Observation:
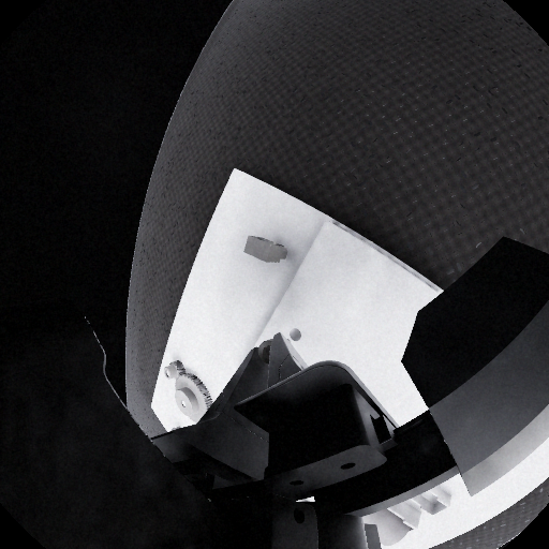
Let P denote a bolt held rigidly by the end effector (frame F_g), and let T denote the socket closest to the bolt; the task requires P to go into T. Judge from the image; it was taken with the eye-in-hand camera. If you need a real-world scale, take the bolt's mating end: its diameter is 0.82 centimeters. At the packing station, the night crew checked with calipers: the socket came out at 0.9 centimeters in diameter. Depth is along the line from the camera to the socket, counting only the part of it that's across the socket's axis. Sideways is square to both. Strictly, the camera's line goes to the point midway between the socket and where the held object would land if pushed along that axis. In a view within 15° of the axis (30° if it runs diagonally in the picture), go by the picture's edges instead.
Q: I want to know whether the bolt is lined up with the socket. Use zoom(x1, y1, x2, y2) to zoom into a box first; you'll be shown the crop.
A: zoom(230, 280, 340, 390)
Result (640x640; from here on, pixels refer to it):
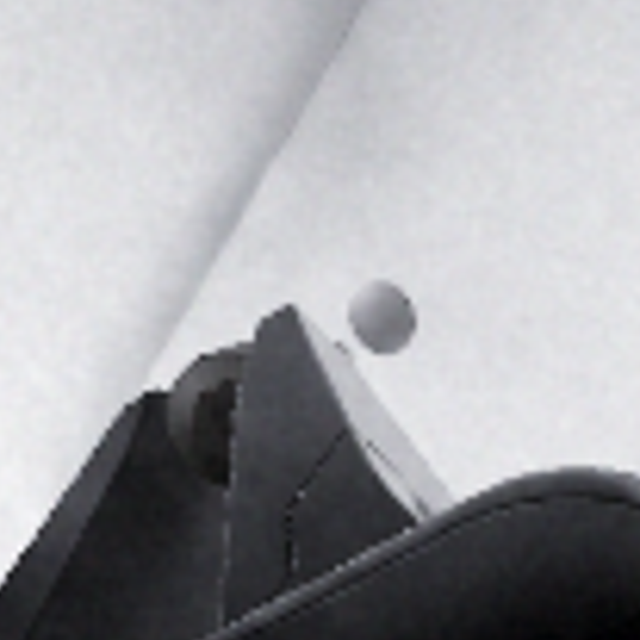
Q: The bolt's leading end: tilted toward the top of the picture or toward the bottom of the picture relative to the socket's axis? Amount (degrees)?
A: 0°
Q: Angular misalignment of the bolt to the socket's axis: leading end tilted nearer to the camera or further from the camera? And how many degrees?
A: Further, 16°
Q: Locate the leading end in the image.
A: (325, 374)
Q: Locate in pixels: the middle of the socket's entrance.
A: (380, 318)
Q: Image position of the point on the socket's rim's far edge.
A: (351, 332)
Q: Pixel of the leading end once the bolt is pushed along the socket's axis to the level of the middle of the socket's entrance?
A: (391, 342)
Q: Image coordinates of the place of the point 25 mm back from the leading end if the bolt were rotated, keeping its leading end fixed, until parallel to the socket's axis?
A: (183, 439)
